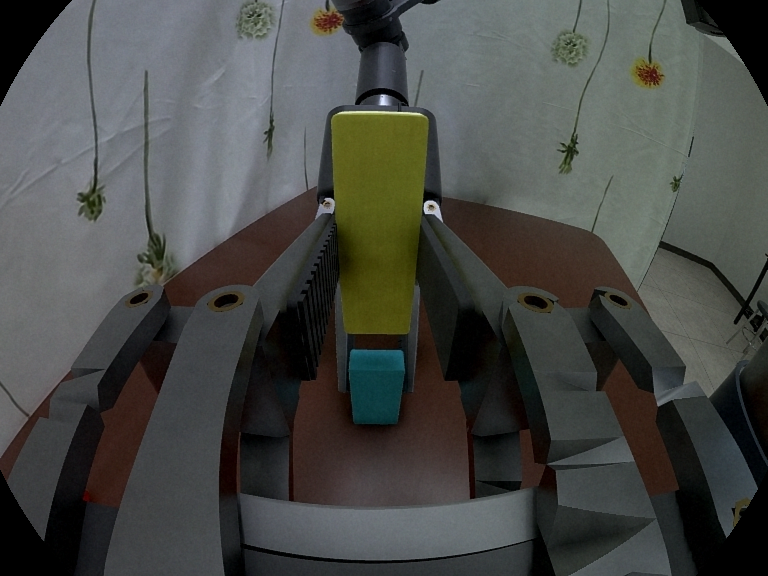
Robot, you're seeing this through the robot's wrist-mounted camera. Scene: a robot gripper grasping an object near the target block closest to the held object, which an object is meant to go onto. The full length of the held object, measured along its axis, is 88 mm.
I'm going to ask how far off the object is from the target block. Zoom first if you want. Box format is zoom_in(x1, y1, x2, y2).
zoom_in(160, 90, 530, 460)
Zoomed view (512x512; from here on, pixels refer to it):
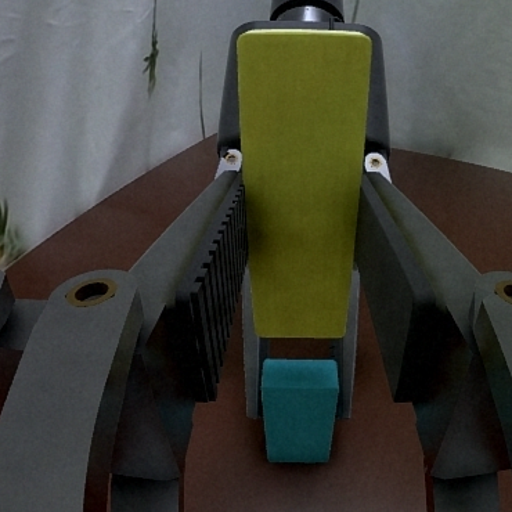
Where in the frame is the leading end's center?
(300, 324)
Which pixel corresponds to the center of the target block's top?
(299, 372)
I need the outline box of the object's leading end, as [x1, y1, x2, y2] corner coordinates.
[255, 310, 344, 338]
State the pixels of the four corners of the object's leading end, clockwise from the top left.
(258, 310), (341, 311), (344, 338), (255, 337)
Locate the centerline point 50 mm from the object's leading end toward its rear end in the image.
(302, 183)
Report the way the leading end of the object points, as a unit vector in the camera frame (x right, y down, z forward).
[-0.02, 0.79, 0.61]
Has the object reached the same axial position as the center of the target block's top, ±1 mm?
no
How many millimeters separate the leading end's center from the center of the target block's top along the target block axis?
25.7 mm
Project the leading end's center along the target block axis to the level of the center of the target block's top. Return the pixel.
(299, 374)
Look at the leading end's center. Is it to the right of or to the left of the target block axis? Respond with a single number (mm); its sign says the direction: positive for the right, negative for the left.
-0.3
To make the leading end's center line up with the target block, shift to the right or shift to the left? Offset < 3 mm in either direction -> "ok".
ok
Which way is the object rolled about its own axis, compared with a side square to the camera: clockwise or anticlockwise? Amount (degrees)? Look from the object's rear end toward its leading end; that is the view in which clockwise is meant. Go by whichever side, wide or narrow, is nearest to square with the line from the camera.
0°
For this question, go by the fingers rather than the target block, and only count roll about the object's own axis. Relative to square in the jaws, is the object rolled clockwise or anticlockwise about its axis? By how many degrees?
clockwise, 1°
